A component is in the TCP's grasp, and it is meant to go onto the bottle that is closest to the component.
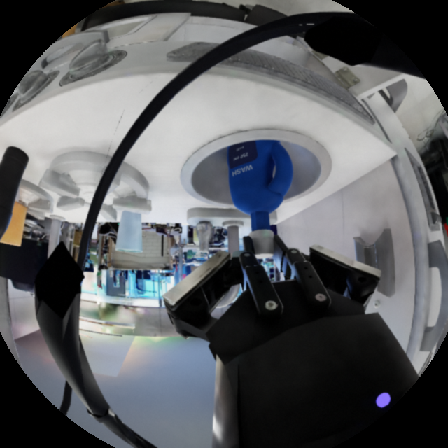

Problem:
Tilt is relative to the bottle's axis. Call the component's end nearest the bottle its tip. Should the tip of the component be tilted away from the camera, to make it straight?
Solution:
No
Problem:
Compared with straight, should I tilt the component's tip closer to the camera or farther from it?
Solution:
Closer to the camera.
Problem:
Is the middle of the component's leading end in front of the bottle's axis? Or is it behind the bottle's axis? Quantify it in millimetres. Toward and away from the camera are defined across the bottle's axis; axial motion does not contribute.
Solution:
Unclear from this view: somewhere between 15.0 mm in front and 7.0 mm behind. I'd look again from closer, or from another side.
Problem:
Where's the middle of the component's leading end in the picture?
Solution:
(260, 234)
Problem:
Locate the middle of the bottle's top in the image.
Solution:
(261, 231)
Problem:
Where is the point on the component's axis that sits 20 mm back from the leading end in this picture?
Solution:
(262, 253)
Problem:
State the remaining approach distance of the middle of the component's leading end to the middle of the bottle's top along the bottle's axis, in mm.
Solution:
3.3 mm
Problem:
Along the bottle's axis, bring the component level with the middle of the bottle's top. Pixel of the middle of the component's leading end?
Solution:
(260, 230)
